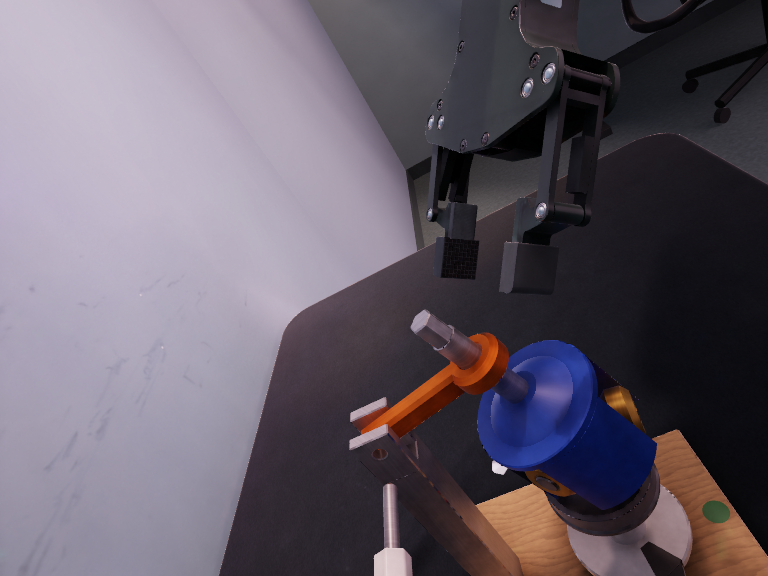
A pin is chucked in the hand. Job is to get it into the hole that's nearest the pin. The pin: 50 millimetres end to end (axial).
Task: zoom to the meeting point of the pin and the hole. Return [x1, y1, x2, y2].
[290, 406, 460, 576]
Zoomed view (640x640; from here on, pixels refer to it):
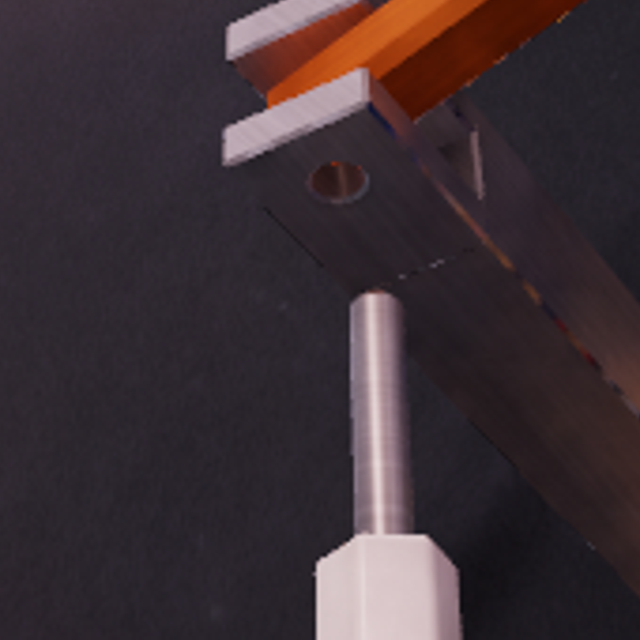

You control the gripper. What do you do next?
Swing the pin's back end 5° toward the camera, pivoting on its leading end. Shift the pin 3.9 mm left and 1.8 mm toward the camera. Then push it straight in.

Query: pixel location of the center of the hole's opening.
[337, 182]

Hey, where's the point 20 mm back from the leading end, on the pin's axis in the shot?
[382, 480]

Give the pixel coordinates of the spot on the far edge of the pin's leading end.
[376, 315]

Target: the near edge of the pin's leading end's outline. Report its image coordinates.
[375, 286]

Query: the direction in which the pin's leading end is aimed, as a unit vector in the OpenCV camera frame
[-0.03, -0.61, 0.79]

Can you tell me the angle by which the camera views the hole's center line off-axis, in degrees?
51

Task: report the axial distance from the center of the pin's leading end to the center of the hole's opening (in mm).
15.1

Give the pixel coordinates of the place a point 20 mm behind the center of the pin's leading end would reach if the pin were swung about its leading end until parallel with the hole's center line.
[384, 470]

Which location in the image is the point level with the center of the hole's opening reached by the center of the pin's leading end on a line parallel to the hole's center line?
[370, 190]

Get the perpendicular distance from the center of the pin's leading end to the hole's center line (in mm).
4.3
